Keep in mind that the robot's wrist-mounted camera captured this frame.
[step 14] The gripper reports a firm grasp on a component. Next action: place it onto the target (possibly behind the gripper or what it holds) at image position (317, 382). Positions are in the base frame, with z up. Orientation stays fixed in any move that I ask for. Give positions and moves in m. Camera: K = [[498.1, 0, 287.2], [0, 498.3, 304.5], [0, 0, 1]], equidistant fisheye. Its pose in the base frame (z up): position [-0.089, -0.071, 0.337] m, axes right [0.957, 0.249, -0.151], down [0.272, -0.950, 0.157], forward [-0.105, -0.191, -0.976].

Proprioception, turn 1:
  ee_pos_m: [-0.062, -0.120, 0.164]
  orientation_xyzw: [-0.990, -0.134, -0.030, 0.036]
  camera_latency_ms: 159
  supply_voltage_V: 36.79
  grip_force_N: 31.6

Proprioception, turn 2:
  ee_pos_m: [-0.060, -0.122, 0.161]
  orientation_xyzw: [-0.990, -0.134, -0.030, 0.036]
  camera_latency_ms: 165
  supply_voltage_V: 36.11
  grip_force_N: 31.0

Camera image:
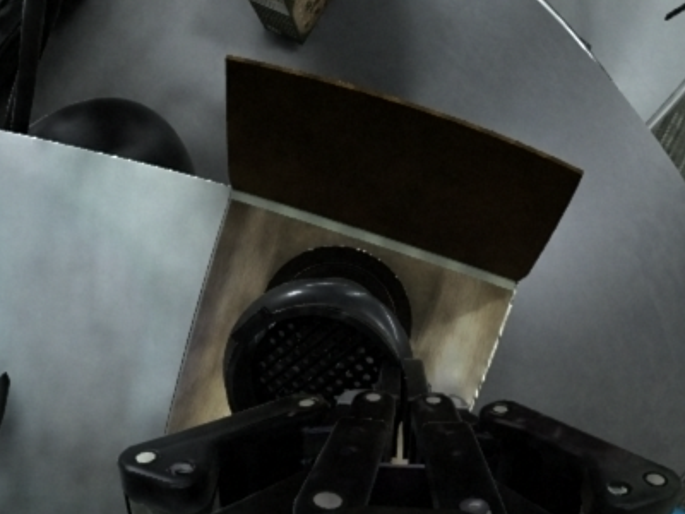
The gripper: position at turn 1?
[-0.062, -0.120, 0.164]

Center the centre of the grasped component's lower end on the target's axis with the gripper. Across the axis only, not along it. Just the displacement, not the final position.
[-0.002, -0.007, 0.000]

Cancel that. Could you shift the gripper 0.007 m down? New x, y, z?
[-0.060, -0.122, 0.154]
